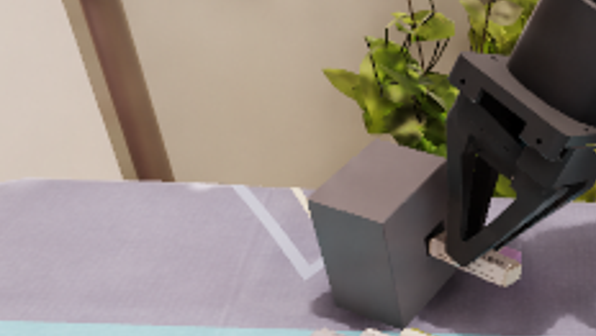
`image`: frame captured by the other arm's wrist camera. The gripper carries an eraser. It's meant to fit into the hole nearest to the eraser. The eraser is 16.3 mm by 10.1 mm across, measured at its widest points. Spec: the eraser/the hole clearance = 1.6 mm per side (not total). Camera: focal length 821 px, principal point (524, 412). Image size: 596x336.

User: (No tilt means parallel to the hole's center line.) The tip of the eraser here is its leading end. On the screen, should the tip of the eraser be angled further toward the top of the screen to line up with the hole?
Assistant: No
